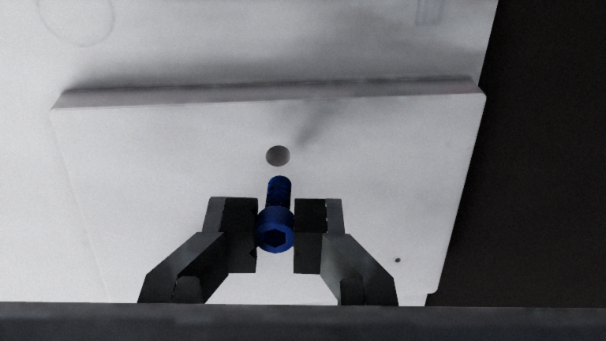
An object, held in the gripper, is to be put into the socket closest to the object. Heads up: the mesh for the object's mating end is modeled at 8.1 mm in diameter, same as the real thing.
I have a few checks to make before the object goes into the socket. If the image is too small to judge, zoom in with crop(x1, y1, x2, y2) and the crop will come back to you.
crop(190, 90, 340, 240)
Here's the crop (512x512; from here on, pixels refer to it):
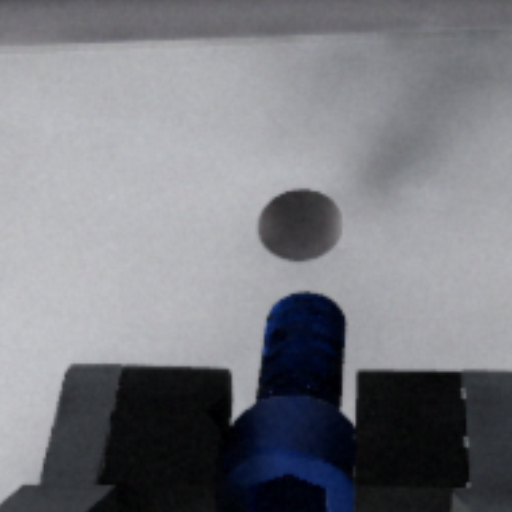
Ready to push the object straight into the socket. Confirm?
Not yet. Tilt the object's rear end 7 degrees right, pivoting on its leading end. Shift the object 1 mm right and 4 mm toward the camera. Then slide it straight in.
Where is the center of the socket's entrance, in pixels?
(301, 226)
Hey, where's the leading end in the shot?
(306, 321)
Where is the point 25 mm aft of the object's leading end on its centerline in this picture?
(291, 481)
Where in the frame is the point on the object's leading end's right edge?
(346, 319)
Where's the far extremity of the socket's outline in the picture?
(305, 261)
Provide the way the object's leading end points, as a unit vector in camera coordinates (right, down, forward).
[0.01, -0.55, 0.83]
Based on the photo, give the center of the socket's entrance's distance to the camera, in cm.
17.6 cm
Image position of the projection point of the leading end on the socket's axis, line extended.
(309, 290)
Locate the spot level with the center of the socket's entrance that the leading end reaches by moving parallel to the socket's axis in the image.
(298, 256)
